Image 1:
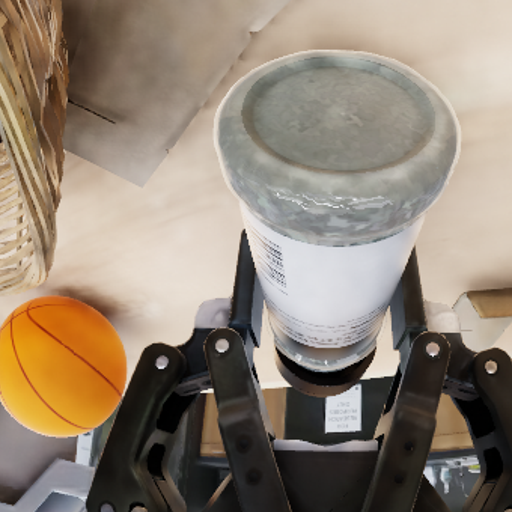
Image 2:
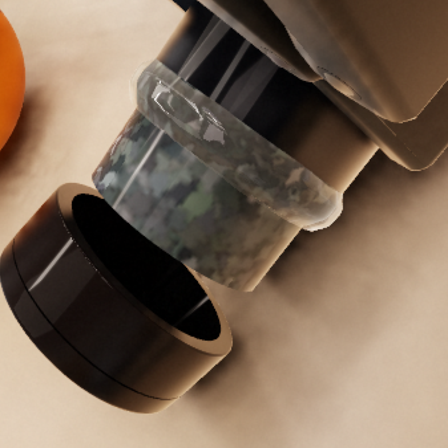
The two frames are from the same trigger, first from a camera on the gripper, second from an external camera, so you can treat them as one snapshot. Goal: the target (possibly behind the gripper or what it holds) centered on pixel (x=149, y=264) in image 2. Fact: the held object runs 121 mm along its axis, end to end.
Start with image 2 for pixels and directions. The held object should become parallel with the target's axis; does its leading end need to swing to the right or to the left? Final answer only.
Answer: left
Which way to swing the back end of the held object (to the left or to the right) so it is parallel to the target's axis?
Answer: right
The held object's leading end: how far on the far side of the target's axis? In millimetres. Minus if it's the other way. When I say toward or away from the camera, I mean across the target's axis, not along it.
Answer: 1.4
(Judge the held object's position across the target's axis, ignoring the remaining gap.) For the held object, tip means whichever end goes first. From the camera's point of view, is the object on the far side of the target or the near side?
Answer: The far side
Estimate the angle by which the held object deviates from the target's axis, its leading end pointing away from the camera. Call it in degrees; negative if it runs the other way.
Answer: -1
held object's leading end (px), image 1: (324, 328)
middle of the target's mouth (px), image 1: (326, 336)
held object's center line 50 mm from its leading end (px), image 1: (328, 276)
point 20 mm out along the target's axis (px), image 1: (332, 316)
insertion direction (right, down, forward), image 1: [-0.15, 0.49, 0.86]
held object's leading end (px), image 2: (174, 229)
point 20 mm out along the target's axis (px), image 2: (215, 197)
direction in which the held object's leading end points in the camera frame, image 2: [-0.57, 0.78, 0.25]
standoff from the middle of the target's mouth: 9.0 mm
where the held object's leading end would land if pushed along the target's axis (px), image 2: (146, 258)
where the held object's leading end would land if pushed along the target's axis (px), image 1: (322, 336)
